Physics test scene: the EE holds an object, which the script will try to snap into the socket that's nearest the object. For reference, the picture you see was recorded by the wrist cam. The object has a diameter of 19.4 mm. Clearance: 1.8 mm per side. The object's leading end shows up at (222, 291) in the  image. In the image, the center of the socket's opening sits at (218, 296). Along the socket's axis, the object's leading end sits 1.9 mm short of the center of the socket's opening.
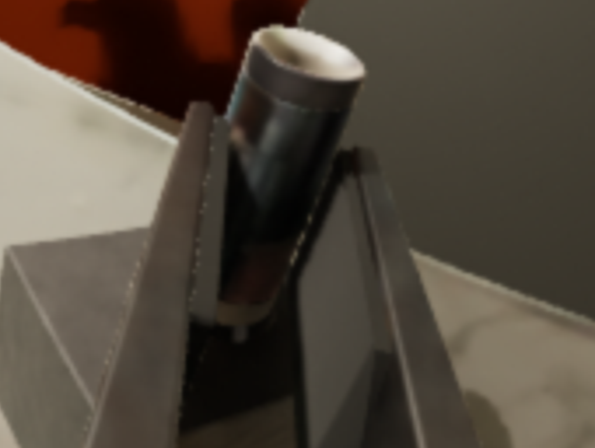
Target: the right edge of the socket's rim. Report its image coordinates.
(275, 317)
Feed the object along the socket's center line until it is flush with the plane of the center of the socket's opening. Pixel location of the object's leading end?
(219, 298)
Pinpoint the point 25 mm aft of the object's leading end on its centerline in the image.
(261, 187)
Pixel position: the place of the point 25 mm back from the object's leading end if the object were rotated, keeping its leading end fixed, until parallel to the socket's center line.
(260, 191)
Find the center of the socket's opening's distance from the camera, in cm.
15.7 cm
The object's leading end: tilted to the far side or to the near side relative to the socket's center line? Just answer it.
Near side
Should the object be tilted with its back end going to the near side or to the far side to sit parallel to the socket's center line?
Near side
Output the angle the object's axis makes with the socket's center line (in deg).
3
